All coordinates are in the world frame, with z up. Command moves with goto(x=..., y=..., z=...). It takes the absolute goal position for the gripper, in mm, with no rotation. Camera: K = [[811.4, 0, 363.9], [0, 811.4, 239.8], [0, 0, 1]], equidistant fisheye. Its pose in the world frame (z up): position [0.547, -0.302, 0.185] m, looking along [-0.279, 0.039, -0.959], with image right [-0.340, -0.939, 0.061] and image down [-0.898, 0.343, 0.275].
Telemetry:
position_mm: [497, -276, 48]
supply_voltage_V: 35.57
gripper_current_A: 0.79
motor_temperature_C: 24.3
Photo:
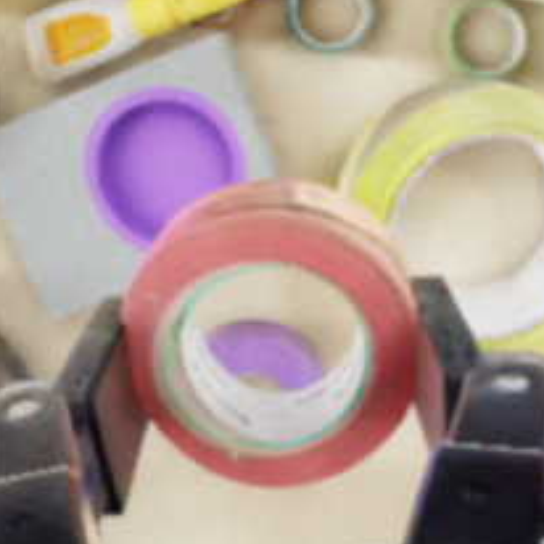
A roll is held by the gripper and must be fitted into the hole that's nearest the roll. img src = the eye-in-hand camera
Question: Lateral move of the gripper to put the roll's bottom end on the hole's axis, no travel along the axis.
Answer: goto(x=509, y=-226, z=48)
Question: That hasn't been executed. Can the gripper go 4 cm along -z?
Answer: goto(x=497, y=-276, z=8)
